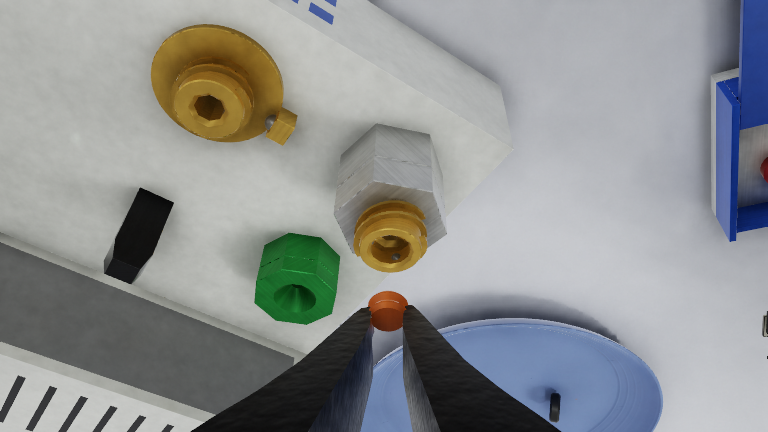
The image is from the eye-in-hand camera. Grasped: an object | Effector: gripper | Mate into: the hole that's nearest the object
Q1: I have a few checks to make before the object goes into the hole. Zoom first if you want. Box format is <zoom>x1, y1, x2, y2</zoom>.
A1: <zoom>300, 190, 460, 350</zoom>
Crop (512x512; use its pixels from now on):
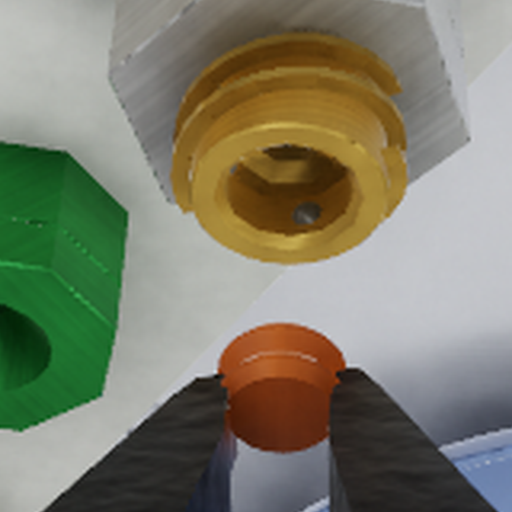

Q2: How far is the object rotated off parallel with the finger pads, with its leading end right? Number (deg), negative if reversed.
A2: 0

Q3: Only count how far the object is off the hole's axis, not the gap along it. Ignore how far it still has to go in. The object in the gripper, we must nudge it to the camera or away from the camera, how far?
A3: To the camera, 2 mm.

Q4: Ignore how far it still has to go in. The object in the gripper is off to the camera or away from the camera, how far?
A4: Away from the camera, 2 mm.
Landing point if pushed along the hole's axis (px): [286, 211]
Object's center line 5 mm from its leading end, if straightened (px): [281, 402]

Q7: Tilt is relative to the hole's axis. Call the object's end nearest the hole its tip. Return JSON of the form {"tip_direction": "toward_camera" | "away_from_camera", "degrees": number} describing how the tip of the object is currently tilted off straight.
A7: {"tip_direction": "away_from_camera", "degrees": 4}

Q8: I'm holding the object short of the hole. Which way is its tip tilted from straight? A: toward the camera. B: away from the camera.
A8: B
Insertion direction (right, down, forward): [0.02, -0.67, 0.74]
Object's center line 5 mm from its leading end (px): [281, 399]
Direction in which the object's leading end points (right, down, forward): [0.03, -0.61, 0.79]
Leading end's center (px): [282, 360]
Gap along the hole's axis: 20 mm
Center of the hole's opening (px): [288, 197]
